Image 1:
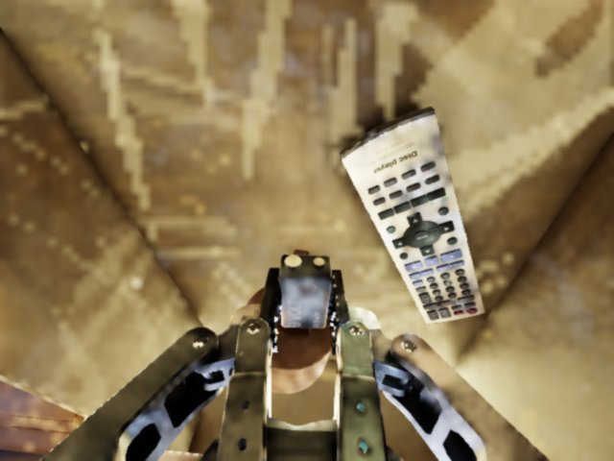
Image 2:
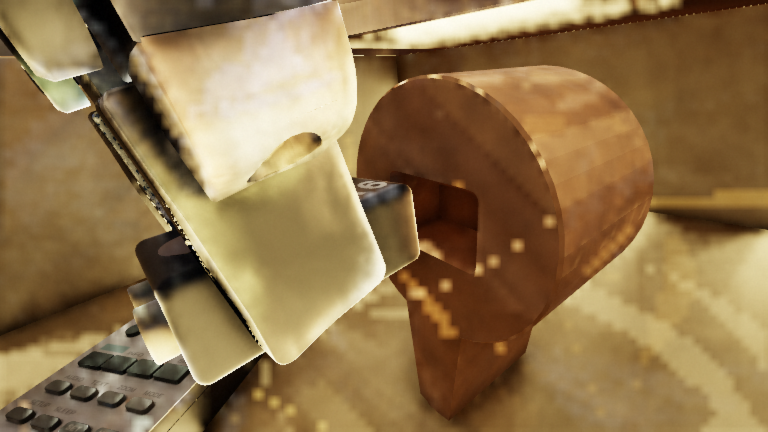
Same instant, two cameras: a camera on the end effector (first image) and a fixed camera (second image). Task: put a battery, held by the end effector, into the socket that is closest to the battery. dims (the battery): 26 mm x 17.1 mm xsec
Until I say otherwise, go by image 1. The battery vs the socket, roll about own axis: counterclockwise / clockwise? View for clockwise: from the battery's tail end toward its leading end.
counterclockwise
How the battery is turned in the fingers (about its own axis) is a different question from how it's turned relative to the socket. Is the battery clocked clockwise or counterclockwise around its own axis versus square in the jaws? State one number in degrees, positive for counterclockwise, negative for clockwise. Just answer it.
0
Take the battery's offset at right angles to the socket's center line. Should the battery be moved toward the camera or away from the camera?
away from the camera
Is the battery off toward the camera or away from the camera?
toward the camera
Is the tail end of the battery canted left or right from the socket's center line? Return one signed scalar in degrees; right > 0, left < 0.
-5
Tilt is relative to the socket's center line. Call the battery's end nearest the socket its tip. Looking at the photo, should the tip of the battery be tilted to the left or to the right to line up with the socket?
To the left.
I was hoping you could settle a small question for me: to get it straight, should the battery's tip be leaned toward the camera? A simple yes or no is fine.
No
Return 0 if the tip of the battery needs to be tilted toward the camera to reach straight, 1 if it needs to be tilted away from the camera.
1
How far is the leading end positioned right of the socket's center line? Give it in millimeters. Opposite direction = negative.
8
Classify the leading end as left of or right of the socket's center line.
right
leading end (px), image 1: (303, 316)
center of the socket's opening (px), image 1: (290, 318)
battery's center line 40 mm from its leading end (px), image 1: (305, 271)
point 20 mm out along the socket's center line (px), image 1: (293, 300)
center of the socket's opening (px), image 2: (428, 218)
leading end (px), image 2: (378, 212)
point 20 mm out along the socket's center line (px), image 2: (356, 247)
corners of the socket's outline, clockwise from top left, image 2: (388, 169), (479, 192), (475, 276), (393, 236)
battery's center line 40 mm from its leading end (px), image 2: (195, 293)
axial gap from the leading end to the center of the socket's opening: 8 mm
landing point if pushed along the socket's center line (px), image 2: (406, 202)
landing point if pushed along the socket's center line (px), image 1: (302, 323)
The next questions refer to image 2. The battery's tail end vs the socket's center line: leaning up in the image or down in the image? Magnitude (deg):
down, 4°
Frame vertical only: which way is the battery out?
Toward the top
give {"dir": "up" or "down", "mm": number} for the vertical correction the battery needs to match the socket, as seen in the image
{"dir": "down", "mm": 5}
